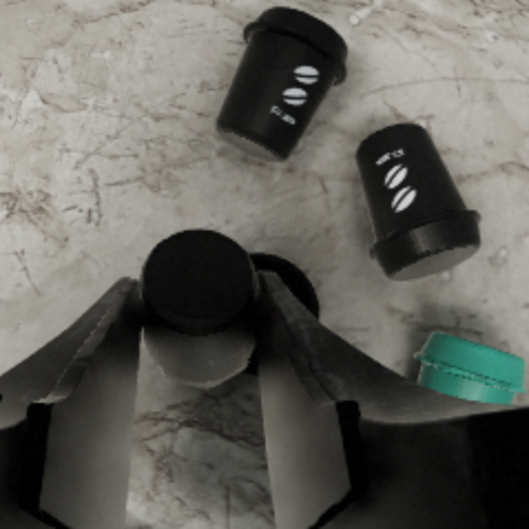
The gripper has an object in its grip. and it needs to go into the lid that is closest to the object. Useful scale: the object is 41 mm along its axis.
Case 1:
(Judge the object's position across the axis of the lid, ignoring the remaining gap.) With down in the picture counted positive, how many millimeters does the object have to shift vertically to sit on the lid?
-7 mm

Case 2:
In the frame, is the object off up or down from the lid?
down

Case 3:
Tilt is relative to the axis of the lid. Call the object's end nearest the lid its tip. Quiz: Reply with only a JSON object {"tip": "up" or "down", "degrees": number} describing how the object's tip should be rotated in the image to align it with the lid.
{"tip": "up", "degrees": 16}
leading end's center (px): (201, 335)
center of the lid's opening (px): (259, 313)
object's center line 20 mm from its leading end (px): (199, 310)
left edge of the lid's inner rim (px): (204, 313)
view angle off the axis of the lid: 7°

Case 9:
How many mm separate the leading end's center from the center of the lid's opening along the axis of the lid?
Unclear when looking along the axis: about 0 to 18 mm. A side view would settle it.
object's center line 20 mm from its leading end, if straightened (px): (201, 332)
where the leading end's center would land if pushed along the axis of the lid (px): (200, 336)
